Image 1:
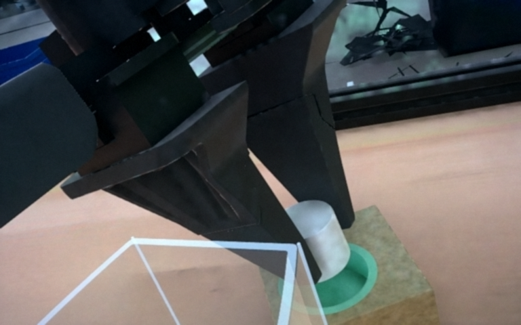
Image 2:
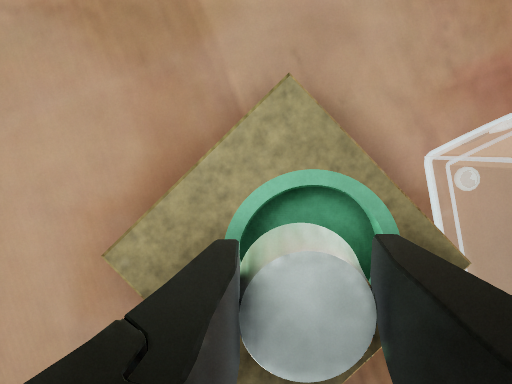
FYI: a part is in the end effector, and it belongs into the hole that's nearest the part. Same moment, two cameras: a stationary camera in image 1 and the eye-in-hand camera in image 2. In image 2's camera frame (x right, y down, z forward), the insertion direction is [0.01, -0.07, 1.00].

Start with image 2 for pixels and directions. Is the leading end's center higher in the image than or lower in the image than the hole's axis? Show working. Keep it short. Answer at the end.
Leading end at (299,283), hole at (312,259)
Gap along the axis ≈ 3.9 mm
Pushed straight in, it lands at (298,278)
Its miss has a component of 19.2 px toward the bottom of the picture
Scale that way ≈ 5.17 px/mm
Offset = 19.2 / 5.17 = 3.7 mm
So: Lower
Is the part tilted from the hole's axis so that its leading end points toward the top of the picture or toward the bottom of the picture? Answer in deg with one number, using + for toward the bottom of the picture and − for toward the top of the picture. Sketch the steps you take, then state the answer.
Leading end at (299,283)
10 mm back along its center line: (303,301)
If it were straight, that would be at (303,295)
The difference has a component of 5.1 px toward the bottom of the picture
At about 5.84 px/mm, that's 5.1 / 5.84 = 0.9 mm
Its back end leans asin(0.9 / 10) = 5° that way, so its leading end points toward the top of the picture
So: -5
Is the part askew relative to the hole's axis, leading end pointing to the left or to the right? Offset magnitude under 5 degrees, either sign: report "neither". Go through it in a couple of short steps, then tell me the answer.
Leading end at (299,283)
10 mm back along its center line: (303,301)
If it were straight, that would be at (303,295)
The difference has a component of 0.4 px to the right
At about 5.92 px/mm, that's 0.4 / 5.92 = 0.1 mm
Its back end leans asin(0.1 / 10) = 1° that way, so its leading end points to the left
So: neither
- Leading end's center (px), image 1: (318,260)
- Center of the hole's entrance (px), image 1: (326,275)
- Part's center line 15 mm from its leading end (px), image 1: (304,227)
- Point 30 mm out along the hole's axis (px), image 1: (304,207)
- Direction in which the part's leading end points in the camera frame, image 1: [0.36, 0.82, 0.44]
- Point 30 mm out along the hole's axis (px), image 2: (330,297)
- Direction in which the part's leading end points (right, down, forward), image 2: [0.00, -0.15, 0.99]
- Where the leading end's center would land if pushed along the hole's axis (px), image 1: (320,268)
